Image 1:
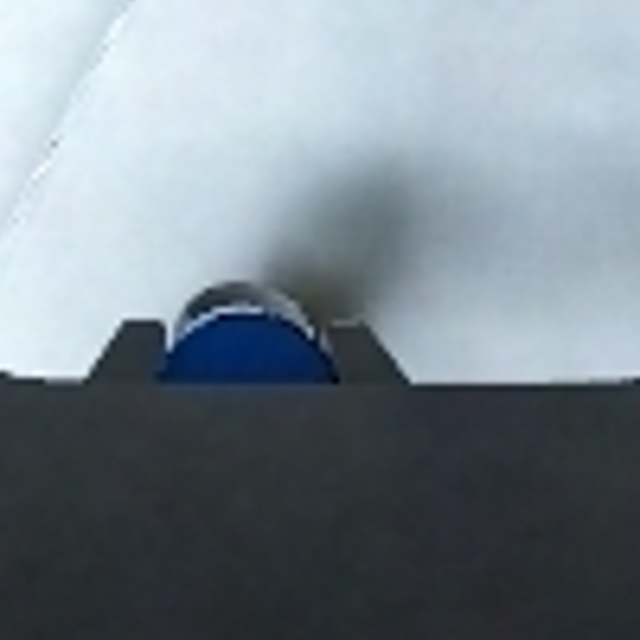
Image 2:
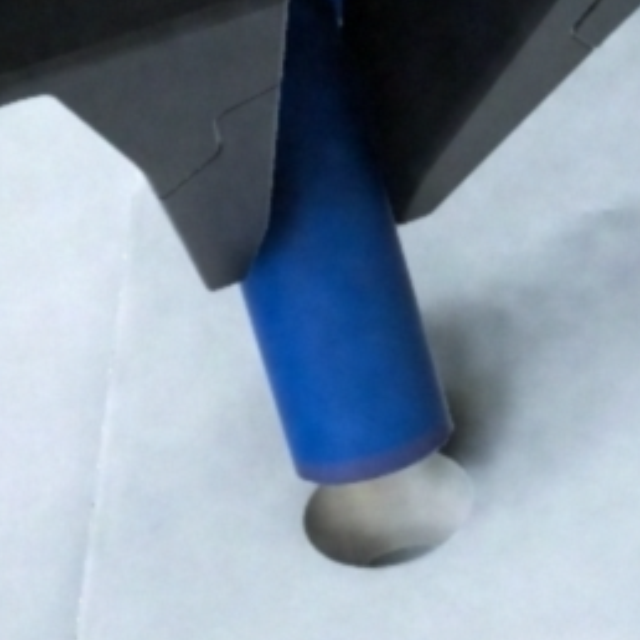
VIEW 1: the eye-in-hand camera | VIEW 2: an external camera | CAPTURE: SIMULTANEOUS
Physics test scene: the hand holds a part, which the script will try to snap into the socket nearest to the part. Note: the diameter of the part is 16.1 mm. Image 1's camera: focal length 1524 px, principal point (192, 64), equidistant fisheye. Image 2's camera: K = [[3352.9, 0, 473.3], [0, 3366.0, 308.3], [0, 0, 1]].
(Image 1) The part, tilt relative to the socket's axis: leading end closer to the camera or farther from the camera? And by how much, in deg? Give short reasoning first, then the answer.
Leading end at (238, 375)
10 mm back along its center line: (239, 380)
If it were straight, that would be at (230, 414)
The difference has a component of 31.9 px closer to the camera
At about 8.2 px/mm, that's 31.9 / 8.2 = 3.9 mm
Its tail end leans asin(3.9 / 10) = 23° that way, so its leading end points farther from the camera
Answer: 23 degrees farther
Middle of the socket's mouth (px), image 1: (242, 348)
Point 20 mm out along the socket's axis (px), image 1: (226, 424)
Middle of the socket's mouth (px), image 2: (387, 505)
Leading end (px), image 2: (375, 452)
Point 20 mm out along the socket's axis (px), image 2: (345, 354)
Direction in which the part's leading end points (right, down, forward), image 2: [0.26, 0.92, 0.28]
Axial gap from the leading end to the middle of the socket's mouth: 7.2 mm
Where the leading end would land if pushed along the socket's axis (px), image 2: (389, 505)
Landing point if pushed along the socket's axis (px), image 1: (243, 349)
